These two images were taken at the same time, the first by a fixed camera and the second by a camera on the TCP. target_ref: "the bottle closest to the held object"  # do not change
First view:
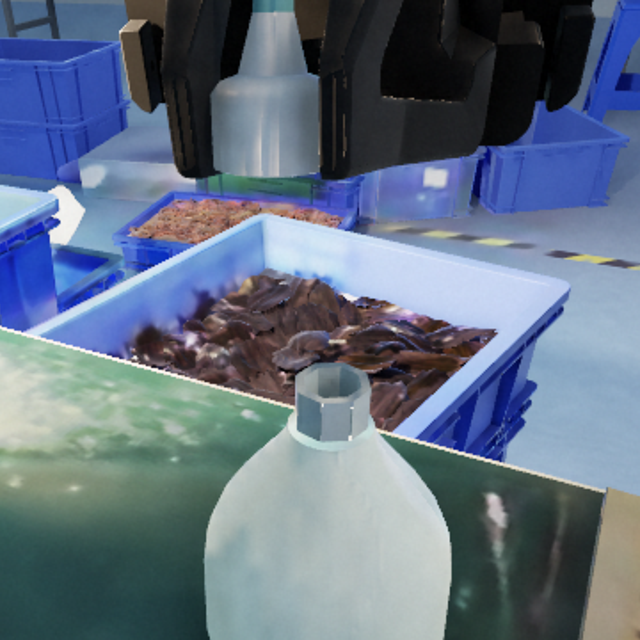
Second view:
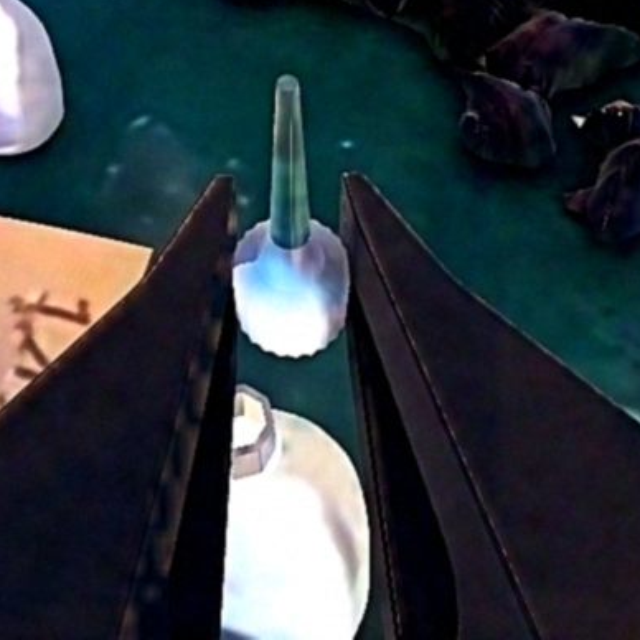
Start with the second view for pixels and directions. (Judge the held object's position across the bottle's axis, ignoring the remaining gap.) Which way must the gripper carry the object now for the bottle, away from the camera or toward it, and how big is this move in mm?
Away from the camera, 1 mm.
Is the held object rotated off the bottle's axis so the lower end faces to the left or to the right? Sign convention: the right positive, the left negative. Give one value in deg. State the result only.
0
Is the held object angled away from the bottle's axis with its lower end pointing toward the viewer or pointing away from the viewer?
away
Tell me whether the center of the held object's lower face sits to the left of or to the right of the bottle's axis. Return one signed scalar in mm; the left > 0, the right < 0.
-9
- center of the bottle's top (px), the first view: [332, 382]
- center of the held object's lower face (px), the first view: [272, 167]
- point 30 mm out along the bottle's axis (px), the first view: [340, 197]
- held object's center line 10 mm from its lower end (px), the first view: [272, 87]
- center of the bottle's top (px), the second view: [237, 419]
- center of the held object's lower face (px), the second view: [291, 301]
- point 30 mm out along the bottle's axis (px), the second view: [226, 313]
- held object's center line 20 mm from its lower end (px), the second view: [289, 224]
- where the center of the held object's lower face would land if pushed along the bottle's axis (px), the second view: [294, 422]
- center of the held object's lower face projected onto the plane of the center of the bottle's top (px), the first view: [275, 375]
